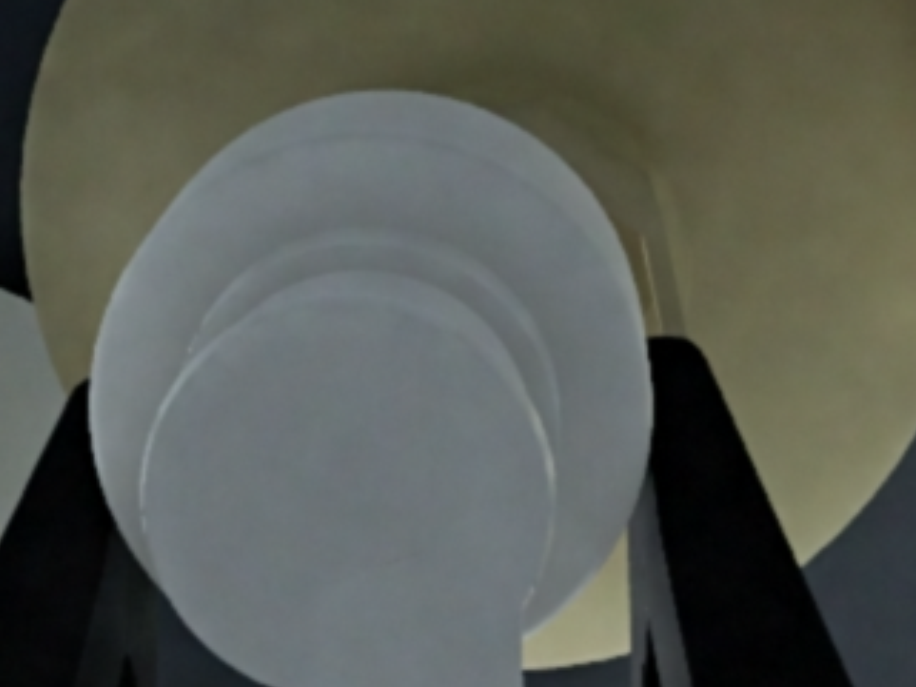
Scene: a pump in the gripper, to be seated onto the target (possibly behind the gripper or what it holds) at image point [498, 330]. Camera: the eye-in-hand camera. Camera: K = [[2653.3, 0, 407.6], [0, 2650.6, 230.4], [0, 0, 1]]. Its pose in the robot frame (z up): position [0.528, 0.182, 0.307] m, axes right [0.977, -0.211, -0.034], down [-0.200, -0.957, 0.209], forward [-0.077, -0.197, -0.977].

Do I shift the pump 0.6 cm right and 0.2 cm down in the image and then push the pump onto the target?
No. Tilt the pump's tail end 4° down in the image, pivoting on its leading end. Then make that move, and guide it straight on.
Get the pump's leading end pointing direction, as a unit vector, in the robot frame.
[-0.01, -0.07, -1.00]
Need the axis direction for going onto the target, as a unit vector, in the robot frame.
[0.00, 0.00, -1.00]
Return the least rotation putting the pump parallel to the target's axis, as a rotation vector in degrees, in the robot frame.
[4, -1, 0]
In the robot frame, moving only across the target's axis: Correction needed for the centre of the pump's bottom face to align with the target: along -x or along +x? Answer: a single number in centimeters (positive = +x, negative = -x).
+0.6
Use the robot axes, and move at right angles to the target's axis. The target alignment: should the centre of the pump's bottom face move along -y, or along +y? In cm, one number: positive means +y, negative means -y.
-0.3
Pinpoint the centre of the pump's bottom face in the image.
[387, 342]
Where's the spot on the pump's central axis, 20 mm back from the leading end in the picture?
[369, 413]
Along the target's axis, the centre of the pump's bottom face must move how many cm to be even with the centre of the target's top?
Unclear from nearly end-on: roughly 0.5 to 2.2 cm. A look from the side would settle it.
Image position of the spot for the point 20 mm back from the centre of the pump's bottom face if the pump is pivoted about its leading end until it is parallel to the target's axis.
[370, 441]
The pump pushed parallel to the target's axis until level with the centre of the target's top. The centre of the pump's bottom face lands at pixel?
[393, 302]
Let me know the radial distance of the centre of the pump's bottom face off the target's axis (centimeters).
0.7
